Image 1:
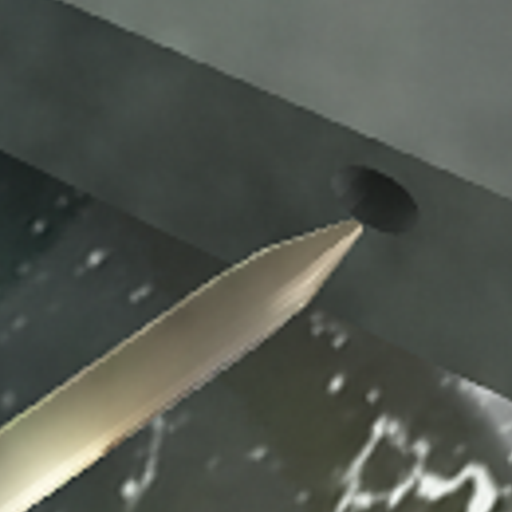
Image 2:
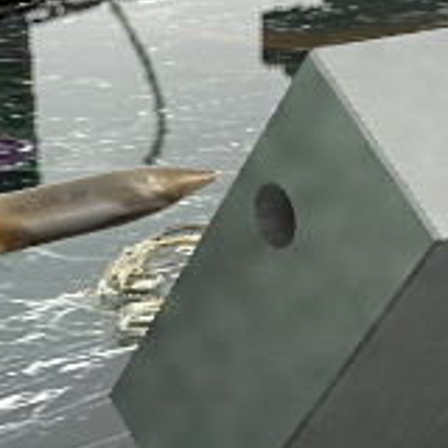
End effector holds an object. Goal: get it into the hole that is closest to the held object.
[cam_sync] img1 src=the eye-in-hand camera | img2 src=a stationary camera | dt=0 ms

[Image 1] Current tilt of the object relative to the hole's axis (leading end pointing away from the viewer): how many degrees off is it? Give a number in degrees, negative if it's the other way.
+2

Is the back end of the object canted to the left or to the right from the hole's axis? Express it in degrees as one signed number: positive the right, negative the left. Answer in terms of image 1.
-12

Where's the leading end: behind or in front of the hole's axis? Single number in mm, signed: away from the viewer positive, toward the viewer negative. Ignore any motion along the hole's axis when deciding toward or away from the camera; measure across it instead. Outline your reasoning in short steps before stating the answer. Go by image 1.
Image 1: leading end at x=356, y=225, hole at x=375, y=200
Image 2: leading end at x=213, y=175, hole at x=275, y=215
Let g be the gap along the axis, d the offset away from image 1's camera, and s the offset to the right in image 1
s ≈ 0.2 mm
In image 1 it looks 1.9 mm out along the axis: 0.85 g + 0.52 d = 1.9
In image 2 it looks -5.0 mm across the axis (down is positive): 0.98 d - 0.18 s = -5.0
Solving: g = 5.3 mm, d = -5.1 mm
So: -5.1
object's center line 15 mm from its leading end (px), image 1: x=178, y=352
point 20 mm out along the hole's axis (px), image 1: x=189, y=410
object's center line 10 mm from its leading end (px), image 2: x=113, y=197
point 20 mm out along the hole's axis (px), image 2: x=95, y=258
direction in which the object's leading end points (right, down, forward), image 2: [0.85, -0.23, 0.47]
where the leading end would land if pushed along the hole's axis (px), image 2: x=258, y=166
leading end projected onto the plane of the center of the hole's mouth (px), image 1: x=406, y=169

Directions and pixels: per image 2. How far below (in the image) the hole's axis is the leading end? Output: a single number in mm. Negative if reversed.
-4.9

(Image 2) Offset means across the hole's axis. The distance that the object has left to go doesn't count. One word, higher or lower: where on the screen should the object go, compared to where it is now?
lower
